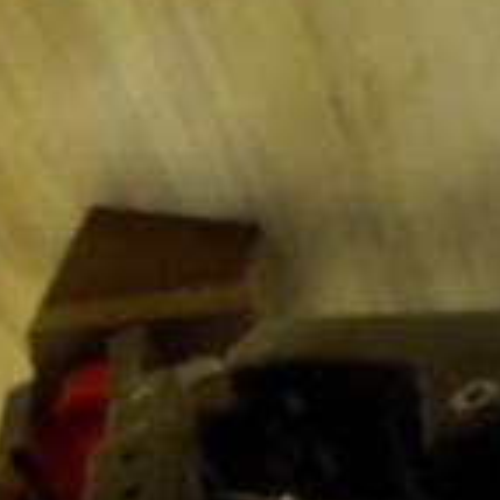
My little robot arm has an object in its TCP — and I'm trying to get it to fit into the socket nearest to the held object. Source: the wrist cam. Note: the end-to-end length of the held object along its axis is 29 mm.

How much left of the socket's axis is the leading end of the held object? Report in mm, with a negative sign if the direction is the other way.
0.3
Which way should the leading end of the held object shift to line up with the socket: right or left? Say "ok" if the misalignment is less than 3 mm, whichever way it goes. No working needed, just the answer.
ok
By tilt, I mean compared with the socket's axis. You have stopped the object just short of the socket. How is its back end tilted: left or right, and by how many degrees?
Right, 3°
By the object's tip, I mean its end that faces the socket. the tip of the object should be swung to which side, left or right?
right
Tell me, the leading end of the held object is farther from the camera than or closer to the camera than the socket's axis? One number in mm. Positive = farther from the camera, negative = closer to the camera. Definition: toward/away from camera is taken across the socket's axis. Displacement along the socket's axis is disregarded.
0.1
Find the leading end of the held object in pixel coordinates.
(100, 396)
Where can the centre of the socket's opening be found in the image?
(102, 394)
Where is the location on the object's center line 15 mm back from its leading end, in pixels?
(101, 425)
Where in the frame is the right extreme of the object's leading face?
(138, 401)
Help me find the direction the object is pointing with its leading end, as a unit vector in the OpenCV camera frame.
[-0.15, -0.19, 0.97]
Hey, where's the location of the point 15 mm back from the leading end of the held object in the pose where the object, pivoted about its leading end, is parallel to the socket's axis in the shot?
(96, 425)
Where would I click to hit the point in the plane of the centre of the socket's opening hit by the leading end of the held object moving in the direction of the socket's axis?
(101, 394)
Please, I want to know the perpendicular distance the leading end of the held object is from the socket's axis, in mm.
0.4
